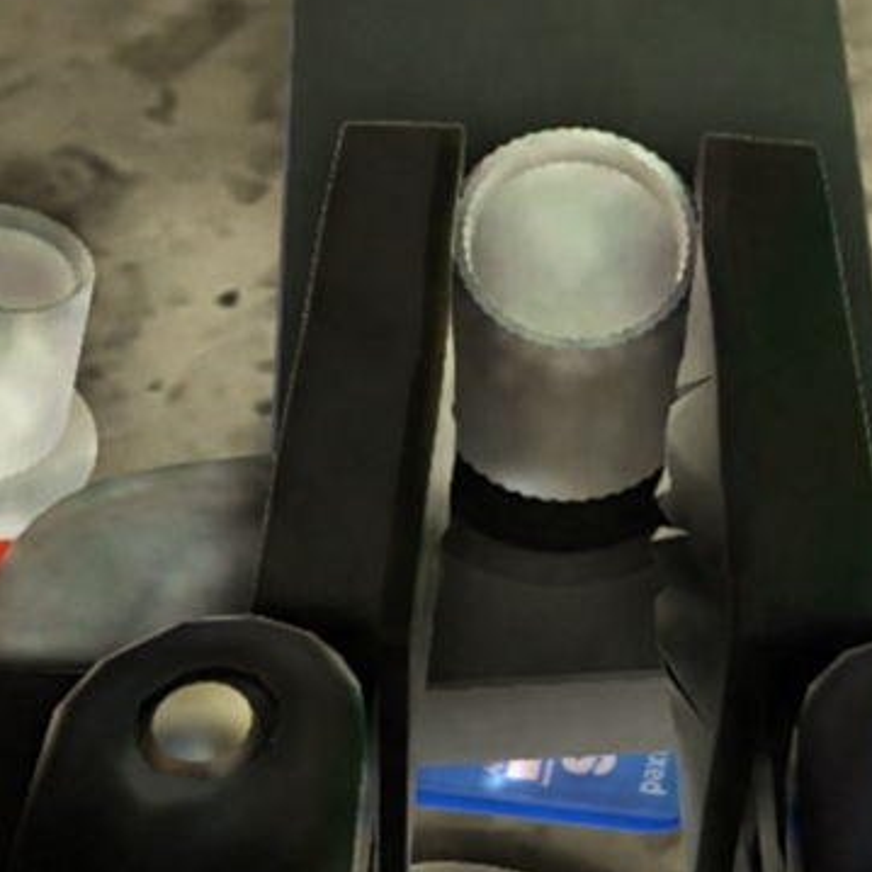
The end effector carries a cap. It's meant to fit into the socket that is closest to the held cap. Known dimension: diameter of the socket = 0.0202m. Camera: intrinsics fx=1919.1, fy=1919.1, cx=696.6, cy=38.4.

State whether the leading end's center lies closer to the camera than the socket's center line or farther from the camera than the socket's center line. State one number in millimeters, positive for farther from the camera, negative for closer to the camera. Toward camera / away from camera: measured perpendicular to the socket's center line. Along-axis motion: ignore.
0.3

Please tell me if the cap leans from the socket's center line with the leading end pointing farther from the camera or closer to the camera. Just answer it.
closer

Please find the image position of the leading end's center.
x=566, y=376

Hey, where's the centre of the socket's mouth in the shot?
x=563, y=399

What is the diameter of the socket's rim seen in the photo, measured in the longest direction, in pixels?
314

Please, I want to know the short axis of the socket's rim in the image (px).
295

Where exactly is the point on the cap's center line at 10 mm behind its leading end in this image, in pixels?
x=573, y=300

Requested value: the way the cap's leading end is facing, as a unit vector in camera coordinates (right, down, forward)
[-0.09, 0.59, 0.80]

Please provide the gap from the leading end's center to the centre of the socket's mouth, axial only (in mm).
3.1

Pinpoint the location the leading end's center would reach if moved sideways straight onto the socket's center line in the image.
x=564, y=380

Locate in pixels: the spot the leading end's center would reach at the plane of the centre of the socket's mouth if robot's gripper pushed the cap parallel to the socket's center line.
x=565, y=394

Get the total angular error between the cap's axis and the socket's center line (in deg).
4
